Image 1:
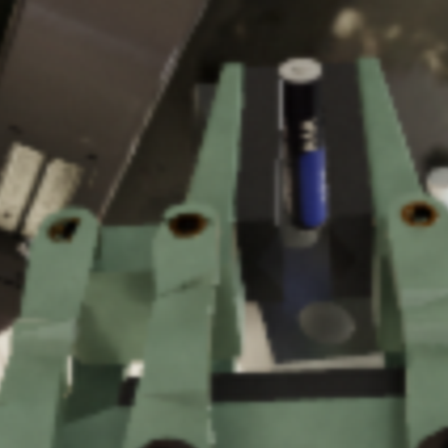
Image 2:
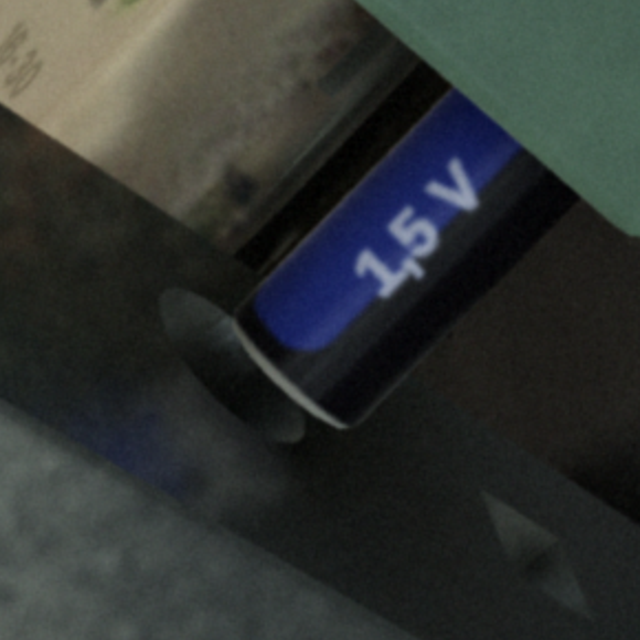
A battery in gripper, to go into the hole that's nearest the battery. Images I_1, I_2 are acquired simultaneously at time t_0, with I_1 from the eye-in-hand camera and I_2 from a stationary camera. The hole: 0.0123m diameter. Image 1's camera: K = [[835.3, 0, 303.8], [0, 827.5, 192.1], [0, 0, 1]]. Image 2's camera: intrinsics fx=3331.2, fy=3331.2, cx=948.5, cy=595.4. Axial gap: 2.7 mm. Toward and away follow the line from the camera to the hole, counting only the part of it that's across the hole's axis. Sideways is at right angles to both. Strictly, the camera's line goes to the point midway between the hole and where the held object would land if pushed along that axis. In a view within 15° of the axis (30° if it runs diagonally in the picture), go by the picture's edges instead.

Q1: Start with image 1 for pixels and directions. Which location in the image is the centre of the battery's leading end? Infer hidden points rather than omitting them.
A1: (307, 219)
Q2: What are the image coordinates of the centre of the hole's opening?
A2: (293, 230)
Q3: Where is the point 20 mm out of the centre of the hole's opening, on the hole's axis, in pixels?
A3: (307, 168)
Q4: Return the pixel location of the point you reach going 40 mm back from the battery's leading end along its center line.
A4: (301, 82)
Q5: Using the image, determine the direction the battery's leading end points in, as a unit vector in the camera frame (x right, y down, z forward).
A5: [0.04, 0.77, 0.63]
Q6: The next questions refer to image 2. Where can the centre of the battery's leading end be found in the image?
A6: (285, 378)
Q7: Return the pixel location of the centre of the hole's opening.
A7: (233, 365)
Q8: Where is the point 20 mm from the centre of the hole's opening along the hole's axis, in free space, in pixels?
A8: (464, 161)
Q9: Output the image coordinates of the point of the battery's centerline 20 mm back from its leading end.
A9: (510, 149)
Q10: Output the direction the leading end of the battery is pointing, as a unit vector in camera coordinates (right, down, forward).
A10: [-0.71, 0.70, 0.06]
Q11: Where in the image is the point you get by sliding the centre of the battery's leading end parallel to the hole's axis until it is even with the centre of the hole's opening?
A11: (254, 405)
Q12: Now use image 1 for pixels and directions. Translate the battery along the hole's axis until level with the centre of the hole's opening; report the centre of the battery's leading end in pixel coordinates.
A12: (305, 227)
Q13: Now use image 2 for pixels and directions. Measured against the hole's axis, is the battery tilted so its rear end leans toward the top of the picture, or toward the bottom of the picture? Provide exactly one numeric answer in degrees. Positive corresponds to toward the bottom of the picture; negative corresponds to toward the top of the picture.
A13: -4.2
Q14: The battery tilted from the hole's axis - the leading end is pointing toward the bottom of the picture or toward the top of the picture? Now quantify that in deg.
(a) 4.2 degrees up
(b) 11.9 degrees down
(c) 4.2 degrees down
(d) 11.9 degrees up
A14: c
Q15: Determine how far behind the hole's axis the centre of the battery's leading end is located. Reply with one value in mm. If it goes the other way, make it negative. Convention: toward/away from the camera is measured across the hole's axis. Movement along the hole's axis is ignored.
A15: -2
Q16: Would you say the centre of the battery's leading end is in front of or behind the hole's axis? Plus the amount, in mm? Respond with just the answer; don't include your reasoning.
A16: In front, 2 mm
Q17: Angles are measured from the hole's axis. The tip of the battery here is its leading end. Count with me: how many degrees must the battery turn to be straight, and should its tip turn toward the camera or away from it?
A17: 10.9 degrees, away from the camera.
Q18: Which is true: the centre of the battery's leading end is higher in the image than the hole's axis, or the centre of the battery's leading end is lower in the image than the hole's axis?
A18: Lower
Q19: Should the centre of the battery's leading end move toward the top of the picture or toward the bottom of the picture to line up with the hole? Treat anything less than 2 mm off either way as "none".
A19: Up
